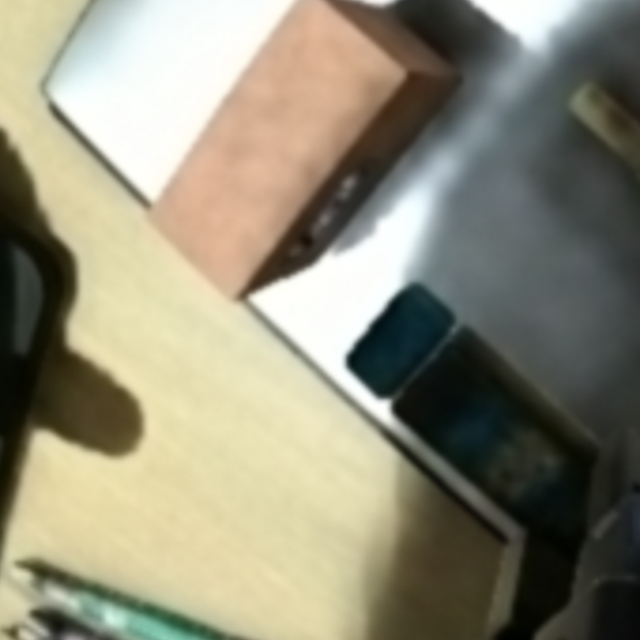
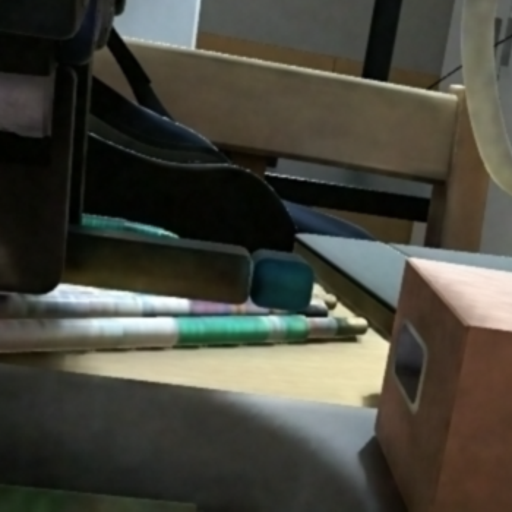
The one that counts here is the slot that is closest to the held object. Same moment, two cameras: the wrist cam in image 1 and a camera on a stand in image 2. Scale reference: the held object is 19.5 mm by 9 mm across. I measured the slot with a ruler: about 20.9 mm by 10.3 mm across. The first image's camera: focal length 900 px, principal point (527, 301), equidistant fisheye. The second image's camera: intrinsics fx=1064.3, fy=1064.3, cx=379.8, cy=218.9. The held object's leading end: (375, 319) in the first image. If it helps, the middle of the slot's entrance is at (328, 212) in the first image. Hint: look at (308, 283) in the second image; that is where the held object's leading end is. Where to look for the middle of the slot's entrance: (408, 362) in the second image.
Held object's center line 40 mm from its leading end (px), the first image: (550, 476)
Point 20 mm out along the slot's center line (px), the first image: (409, 286)
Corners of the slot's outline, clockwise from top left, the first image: (352, 171), (372, 167), (307, 250), (284, 259)
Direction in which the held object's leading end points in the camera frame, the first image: [-0.74, -0.67, -0.03]
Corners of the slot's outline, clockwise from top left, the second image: (403, 320), (425, 352), (414, 407), (393, 370)
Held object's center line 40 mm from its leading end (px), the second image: (87, 255)
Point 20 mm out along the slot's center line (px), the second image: (302, 348)
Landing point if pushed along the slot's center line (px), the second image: (414, 298)
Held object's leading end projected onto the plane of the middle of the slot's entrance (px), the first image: (288, 240)
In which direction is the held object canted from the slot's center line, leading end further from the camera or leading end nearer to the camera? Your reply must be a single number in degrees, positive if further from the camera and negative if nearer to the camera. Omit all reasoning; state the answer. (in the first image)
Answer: -1
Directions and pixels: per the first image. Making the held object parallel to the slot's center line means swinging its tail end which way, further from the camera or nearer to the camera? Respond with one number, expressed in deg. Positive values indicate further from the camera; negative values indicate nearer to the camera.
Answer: -1
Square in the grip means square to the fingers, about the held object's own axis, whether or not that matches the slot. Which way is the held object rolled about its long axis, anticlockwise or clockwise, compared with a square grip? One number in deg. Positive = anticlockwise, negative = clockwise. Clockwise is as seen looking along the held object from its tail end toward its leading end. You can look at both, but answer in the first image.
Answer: 10
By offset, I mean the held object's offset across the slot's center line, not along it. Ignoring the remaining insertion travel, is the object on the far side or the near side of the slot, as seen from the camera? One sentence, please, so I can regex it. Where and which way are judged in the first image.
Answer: It is on the near side.
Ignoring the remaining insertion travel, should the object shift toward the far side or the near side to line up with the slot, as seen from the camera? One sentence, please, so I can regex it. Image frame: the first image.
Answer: It should shift toward the far side.
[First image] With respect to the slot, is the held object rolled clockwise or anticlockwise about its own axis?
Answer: Anticlockwise
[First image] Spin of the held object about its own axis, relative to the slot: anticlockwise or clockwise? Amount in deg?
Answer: Anticlockwise, 6°
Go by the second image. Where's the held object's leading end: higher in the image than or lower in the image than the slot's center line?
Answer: Higher
